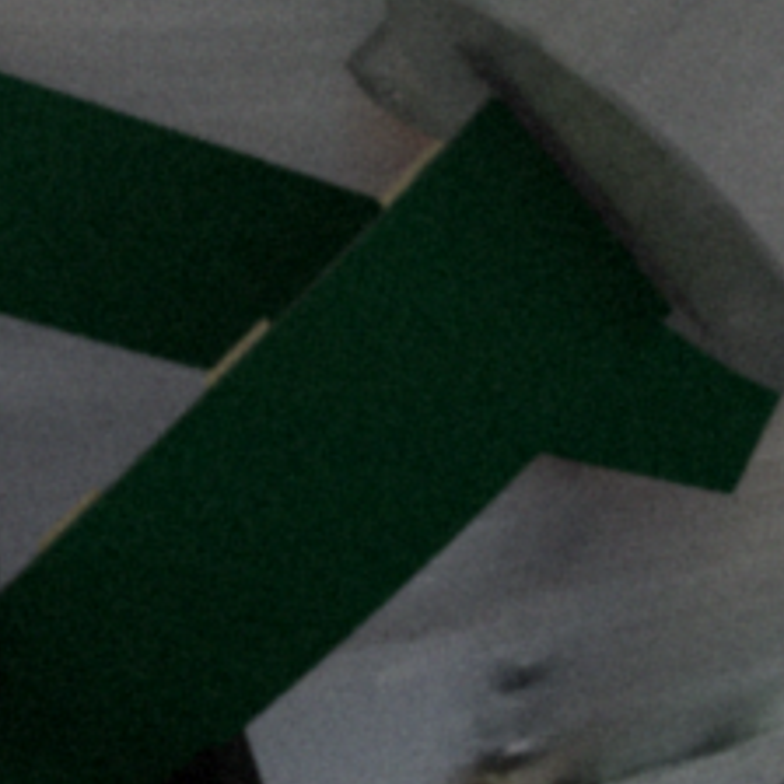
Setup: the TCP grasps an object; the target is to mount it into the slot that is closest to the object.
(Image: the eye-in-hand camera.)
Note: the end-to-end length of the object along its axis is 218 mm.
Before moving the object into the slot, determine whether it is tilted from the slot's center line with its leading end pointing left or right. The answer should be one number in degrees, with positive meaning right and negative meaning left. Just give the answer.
+1

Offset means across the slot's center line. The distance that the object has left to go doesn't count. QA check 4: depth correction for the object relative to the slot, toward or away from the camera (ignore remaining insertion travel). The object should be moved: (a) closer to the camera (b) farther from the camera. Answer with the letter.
a

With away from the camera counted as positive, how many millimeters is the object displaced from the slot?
2.3 mm
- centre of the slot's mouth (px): [595, 199]
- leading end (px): [587, 204]
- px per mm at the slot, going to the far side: 2.3

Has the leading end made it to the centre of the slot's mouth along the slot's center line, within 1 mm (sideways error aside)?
yes
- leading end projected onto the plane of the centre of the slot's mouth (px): [590, 201]
